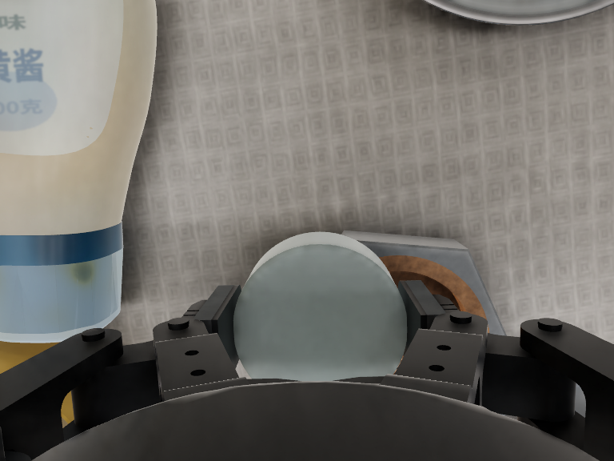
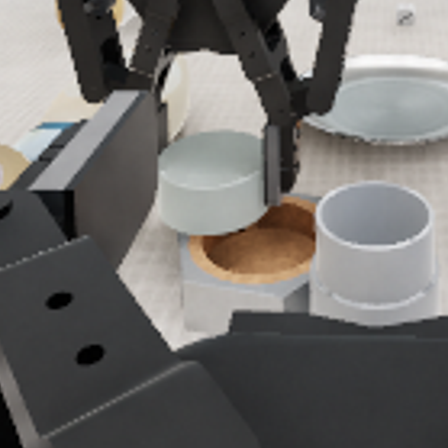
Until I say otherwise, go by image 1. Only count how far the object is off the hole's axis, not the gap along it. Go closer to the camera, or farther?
Farther.
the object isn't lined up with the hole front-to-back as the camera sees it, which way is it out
forward, toward the camera
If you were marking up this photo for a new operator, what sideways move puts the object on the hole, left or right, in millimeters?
Right, 22.8 mm
